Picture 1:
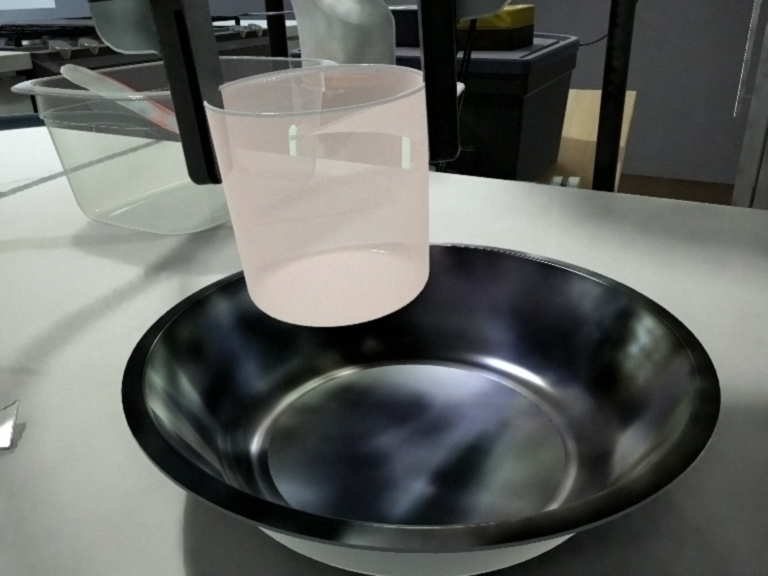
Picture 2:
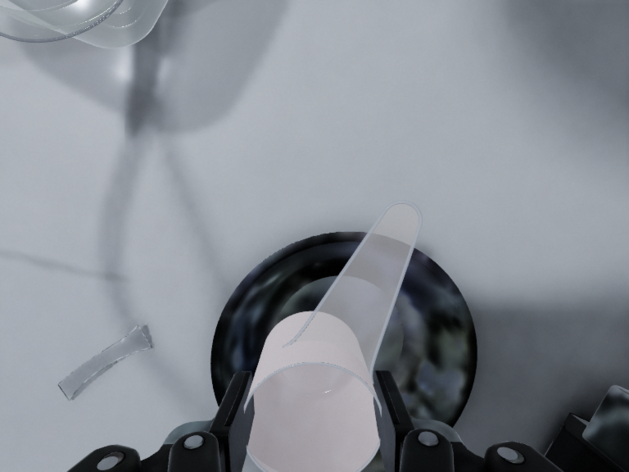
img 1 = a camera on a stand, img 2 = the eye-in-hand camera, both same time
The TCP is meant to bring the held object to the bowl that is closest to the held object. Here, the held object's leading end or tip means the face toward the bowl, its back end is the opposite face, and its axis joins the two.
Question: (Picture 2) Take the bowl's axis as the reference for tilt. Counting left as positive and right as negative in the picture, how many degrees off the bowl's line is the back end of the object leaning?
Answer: 4°
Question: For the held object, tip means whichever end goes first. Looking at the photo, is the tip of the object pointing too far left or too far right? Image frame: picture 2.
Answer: It's pointing too far right.
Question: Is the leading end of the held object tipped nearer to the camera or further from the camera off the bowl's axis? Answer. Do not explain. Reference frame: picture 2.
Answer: Nearer
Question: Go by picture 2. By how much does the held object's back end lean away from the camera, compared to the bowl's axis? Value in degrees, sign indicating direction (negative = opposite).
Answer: 3
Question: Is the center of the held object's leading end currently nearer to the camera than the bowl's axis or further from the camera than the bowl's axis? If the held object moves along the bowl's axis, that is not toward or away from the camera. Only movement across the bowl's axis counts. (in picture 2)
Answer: Nearer
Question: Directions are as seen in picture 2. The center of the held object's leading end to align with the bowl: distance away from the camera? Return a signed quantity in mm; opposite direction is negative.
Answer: 14
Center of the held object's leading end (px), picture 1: (340, 285)
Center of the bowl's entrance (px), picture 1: (415, 336)
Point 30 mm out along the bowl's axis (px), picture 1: (414, 215)
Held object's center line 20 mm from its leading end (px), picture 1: (331, 209)
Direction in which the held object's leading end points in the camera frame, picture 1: [0.07, 0.88, 0.47]
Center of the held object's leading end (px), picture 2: (311, 353)
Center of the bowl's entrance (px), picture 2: (347, 364)
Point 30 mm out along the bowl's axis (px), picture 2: (358, 399)
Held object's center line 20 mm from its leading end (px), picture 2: (311, 379)
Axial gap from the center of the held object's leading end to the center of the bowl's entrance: 9 mm
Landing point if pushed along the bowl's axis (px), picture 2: (310, 345)
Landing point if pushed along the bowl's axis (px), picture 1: (341, 317)
